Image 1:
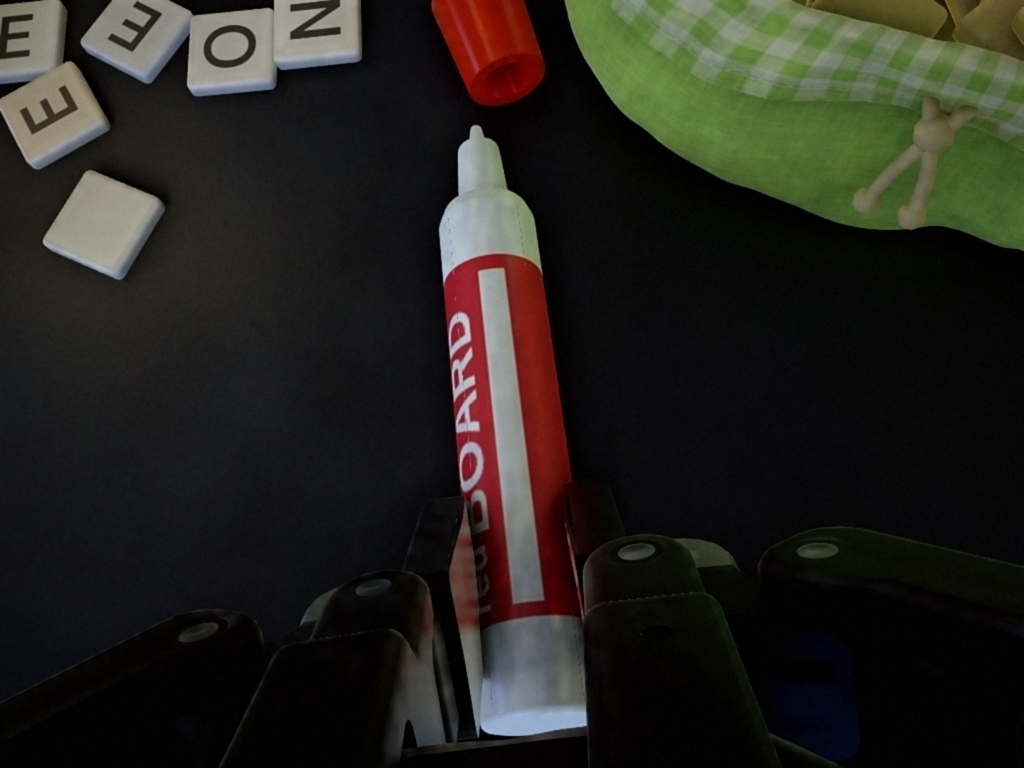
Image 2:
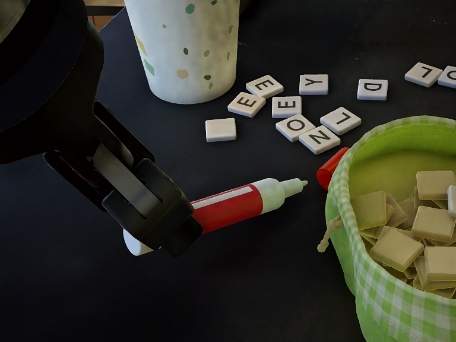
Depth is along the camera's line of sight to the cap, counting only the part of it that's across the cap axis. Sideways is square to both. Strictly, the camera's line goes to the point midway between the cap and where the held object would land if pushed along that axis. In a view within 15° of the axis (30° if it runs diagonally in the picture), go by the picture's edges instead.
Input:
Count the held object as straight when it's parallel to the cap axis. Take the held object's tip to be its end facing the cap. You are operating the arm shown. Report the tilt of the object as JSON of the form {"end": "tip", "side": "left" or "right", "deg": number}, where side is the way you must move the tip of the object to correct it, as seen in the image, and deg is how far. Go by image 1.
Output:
{"end": "tip", "side": "left", "deg": 10}
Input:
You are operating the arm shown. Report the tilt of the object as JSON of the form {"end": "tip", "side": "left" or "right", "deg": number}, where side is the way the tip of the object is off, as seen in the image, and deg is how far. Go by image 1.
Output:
{"end": "tip", "side": "right", "deg": 10}
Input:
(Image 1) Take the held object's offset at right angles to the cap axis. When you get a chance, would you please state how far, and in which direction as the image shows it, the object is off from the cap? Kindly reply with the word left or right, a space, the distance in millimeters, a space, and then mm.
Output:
left 9.3 mm
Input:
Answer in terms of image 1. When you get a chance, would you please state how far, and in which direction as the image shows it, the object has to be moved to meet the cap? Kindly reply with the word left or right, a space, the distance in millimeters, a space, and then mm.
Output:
right 9.3 mm
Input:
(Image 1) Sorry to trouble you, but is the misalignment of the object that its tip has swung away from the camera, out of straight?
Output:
Yes
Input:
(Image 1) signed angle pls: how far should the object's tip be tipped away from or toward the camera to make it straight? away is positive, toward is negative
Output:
-13°
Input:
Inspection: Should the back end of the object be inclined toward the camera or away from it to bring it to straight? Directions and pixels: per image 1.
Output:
The back end should be inclined 13° away from the camera.
